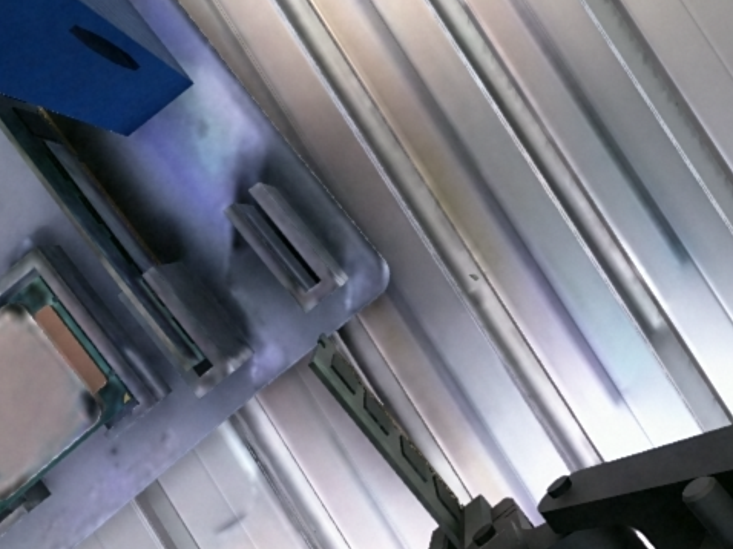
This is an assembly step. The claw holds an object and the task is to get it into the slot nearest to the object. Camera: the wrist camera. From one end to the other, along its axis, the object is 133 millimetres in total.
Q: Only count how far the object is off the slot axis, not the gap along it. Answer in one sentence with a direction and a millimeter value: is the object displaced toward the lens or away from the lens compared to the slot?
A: It is displaced 20.5 mm away from the lens.

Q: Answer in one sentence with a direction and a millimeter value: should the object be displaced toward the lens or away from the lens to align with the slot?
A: It should be displaced 20.5 mm toward the lens.

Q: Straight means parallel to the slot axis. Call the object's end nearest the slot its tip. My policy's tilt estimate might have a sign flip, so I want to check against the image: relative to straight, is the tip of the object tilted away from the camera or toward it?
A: The tip is tilted toward the camera.

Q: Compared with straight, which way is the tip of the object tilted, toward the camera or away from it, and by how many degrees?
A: Toward the camera, 3°

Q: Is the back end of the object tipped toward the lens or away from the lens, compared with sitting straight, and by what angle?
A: Away from the lens, 3°
